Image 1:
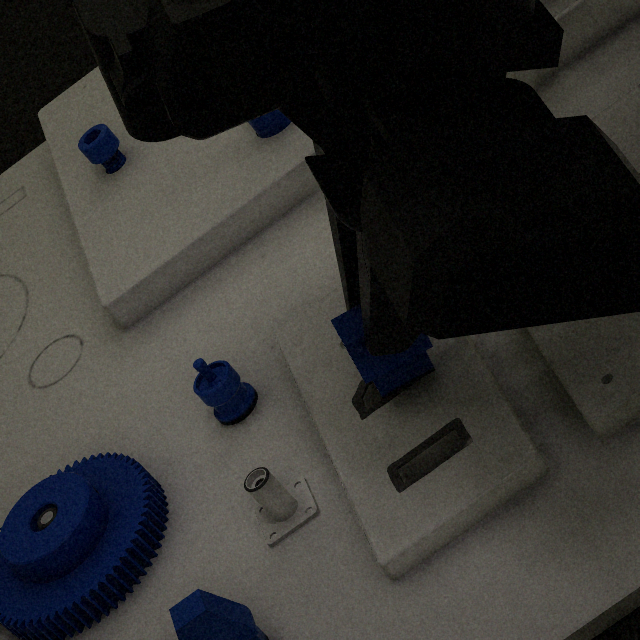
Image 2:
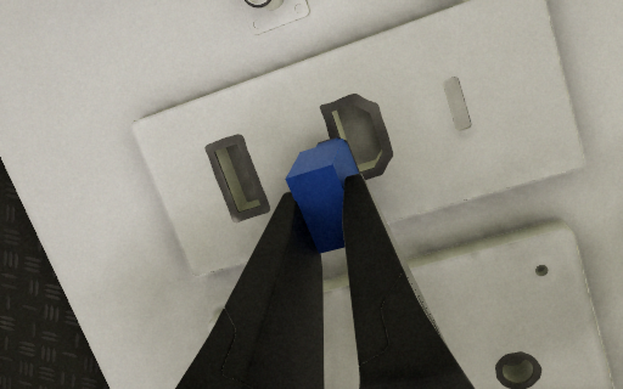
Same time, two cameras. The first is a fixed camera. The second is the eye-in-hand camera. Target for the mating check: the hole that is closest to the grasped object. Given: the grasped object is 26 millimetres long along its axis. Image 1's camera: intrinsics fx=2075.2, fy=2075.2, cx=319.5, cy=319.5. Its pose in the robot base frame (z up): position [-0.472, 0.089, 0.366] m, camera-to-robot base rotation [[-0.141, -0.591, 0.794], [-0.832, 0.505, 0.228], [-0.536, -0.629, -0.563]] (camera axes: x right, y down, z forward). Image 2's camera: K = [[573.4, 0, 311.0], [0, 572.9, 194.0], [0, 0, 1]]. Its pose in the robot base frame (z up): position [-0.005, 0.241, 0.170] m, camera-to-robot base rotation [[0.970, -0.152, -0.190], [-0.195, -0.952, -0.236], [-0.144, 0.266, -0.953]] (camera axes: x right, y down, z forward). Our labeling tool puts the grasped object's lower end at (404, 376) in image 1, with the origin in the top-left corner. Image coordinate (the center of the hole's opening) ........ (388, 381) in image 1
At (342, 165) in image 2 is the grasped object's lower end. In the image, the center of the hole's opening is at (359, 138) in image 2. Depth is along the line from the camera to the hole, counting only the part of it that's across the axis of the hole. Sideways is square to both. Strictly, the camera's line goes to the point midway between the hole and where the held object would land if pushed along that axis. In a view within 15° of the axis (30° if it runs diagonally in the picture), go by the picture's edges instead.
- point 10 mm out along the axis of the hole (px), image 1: (369, 359)
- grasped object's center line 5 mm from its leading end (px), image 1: (398, 364)
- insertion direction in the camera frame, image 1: [0.54, 0.63, 0.56]
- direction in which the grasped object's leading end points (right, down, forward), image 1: [0.36, 0.65, 0.66]
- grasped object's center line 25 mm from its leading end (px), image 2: (326, 208)
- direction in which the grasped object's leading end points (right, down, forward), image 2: [0.19, -0.45, 0.87]
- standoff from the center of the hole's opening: 3.1 mm
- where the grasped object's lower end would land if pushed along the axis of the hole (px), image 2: (343, 163)
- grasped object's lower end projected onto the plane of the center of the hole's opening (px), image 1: (410, 383)
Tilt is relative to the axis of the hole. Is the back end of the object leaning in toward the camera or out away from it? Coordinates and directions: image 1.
toward
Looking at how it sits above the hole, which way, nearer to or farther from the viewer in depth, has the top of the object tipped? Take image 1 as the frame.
Toward the viewer
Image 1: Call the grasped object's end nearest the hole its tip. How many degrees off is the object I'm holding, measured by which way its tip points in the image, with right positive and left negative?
-9°
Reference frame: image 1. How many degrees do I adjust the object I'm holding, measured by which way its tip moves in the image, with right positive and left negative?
9°
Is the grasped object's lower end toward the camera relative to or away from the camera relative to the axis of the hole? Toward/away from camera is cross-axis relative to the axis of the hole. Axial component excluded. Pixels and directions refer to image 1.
toward
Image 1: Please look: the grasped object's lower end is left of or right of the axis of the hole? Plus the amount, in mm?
right, 4.4 mm
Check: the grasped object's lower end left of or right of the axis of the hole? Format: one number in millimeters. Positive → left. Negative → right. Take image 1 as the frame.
-4.4
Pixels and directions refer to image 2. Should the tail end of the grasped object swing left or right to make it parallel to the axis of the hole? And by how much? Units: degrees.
right, 3 deg
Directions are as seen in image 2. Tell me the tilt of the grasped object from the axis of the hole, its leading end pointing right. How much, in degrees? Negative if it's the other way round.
+3
